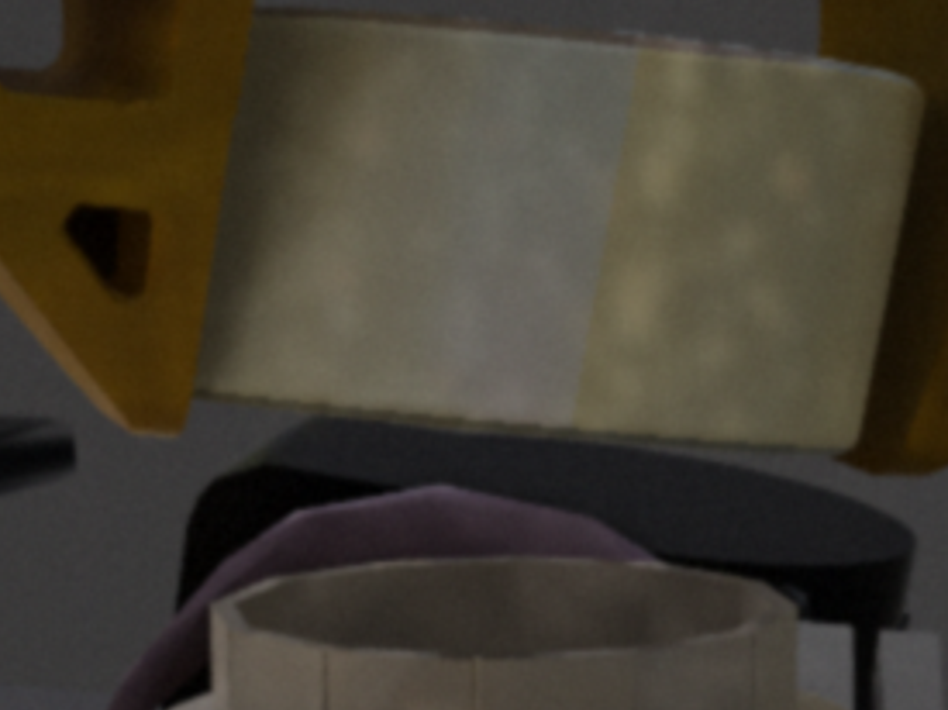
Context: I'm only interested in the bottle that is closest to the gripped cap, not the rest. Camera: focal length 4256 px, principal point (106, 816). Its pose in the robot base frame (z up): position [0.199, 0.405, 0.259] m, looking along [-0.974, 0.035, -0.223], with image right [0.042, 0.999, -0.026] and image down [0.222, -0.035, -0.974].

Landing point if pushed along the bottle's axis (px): (496, 604)
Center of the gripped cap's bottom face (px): (495, 428)
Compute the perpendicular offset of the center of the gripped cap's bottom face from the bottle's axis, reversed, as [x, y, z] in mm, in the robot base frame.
[0.3, 0.0, 0.0]
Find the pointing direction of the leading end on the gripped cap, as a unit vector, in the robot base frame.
[0.10, -0.14, -0.99]
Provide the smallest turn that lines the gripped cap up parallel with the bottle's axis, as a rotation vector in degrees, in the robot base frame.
[8, 6, 0]
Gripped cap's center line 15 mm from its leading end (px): (524, 183)
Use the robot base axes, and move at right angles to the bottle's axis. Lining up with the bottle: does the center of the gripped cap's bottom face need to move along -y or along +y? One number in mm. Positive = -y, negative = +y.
0.0
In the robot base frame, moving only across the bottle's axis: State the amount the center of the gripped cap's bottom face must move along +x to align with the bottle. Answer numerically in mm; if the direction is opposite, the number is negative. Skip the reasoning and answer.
0.3
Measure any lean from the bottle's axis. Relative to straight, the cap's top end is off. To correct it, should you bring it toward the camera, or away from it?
toward
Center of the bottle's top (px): (496, 604)
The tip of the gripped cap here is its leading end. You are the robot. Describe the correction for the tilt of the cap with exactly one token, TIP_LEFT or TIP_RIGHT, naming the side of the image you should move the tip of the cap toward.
TIP_RIGHT
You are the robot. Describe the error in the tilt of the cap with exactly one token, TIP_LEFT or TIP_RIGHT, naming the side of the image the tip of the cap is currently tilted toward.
TIP_LEFT
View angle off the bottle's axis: 79.9 degrees
